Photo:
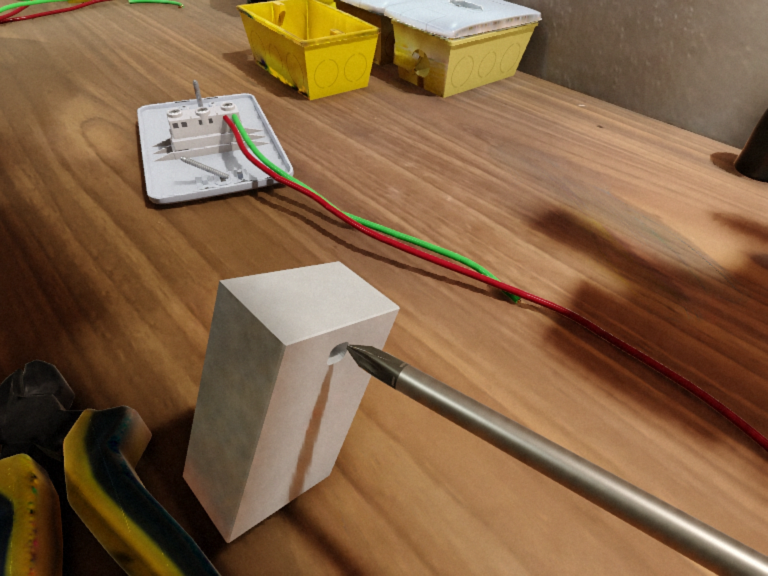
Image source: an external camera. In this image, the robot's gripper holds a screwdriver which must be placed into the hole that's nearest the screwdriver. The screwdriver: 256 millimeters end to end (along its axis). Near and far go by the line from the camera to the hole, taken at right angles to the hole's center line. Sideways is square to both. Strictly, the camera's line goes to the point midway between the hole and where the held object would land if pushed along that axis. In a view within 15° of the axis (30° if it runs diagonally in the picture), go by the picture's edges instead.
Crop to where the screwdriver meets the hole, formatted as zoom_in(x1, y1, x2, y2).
zoom_in(300, 260, 480, 440)
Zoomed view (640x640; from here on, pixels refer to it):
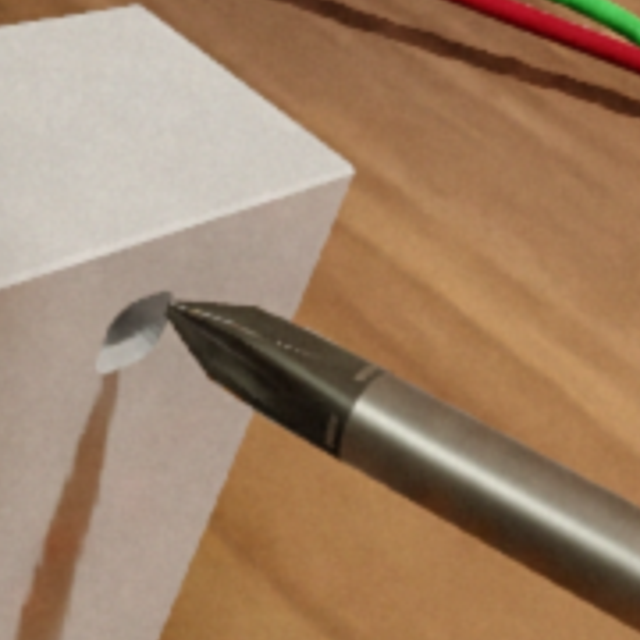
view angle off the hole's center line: 63°
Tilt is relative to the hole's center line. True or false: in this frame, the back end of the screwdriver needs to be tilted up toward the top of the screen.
False
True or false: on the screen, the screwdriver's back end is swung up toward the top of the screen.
True
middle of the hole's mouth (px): (135, 332)
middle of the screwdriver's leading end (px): (170, 307)
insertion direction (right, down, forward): [-0.71, -0.53, 0.47]
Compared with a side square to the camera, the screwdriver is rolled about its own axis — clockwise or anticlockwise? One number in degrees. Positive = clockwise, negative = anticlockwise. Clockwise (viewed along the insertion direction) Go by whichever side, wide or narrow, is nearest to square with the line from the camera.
-33
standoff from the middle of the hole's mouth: 3 mm
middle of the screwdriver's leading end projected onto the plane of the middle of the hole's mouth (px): (138, 279)
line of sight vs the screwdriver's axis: 62°
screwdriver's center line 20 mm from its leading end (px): (440, 459)
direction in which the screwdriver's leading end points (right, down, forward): [-0.81, -0.37, 0.46]
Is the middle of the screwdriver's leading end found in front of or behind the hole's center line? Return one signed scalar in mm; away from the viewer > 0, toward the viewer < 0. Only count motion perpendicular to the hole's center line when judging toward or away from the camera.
-5
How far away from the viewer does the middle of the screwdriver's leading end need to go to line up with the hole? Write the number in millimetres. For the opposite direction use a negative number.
5
